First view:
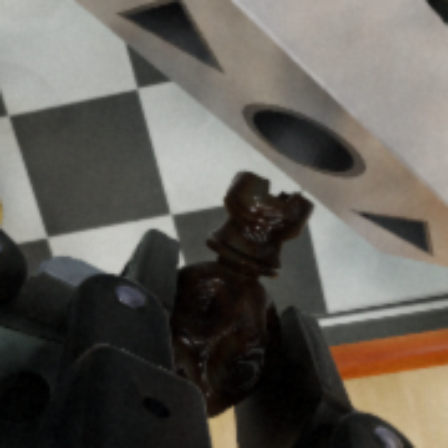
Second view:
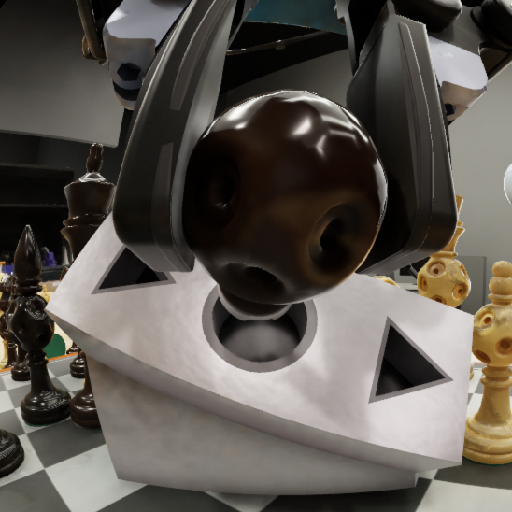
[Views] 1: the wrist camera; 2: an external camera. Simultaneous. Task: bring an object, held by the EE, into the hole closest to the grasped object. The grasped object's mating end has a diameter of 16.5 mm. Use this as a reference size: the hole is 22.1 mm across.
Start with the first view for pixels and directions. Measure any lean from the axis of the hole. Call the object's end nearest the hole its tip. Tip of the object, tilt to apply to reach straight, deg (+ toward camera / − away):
-11°
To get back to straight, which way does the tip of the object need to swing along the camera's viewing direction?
Away from the camera
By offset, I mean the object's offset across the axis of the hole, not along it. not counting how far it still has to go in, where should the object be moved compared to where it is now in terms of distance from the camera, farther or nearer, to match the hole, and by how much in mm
farther, 1.6 mm
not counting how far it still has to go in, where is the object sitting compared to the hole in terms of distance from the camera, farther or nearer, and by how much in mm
nearer, 1.6 mm
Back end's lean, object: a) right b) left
a
